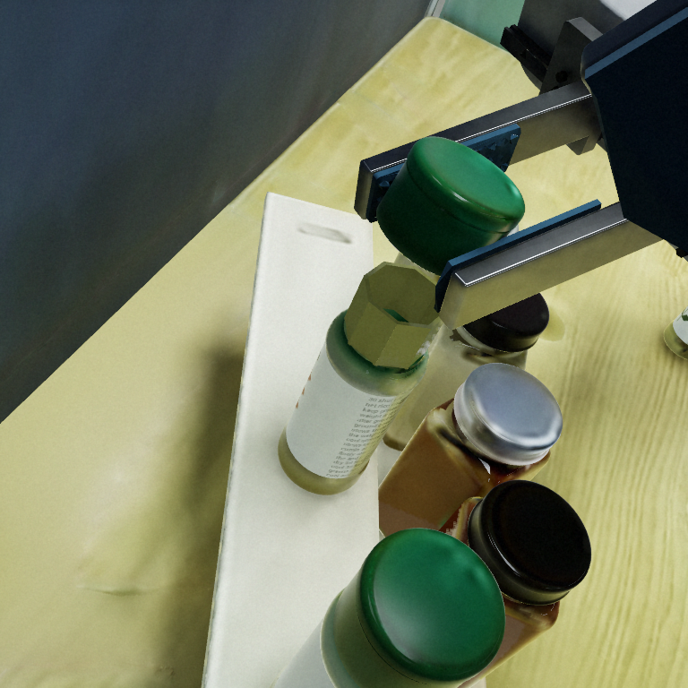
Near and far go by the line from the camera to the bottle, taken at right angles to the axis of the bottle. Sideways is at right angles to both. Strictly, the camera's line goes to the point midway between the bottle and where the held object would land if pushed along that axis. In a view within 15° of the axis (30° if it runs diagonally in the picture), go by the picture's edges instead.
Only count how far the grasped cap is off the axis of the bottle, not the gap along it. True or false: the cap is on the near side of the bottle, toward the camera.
True

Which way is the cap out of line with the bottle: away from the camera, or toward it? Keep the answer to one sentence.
It is out of line toward the camera.

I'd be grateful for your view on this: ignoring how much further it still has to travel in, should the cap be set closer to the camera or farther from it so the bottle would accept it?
farther

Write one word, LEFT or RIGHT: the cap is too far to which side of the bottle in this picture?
LEFT

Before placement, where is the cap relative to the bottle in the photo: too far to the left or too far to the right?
It's too far to the left.

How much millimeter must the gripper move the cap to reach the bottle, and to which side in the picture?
2.0 mm to the right

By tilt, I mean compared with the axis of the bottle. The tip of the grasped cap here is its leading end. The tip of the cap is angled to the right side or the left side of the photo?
It is angled to the left side.

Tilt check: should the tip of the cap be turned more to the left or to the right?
right

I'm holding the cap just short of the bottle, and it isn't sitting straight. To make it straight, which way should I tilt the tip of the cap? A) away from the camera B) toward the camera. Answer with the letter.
A

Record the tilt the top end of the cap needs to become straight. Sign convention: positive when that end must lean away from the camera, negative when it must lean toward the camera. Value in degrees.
-9°
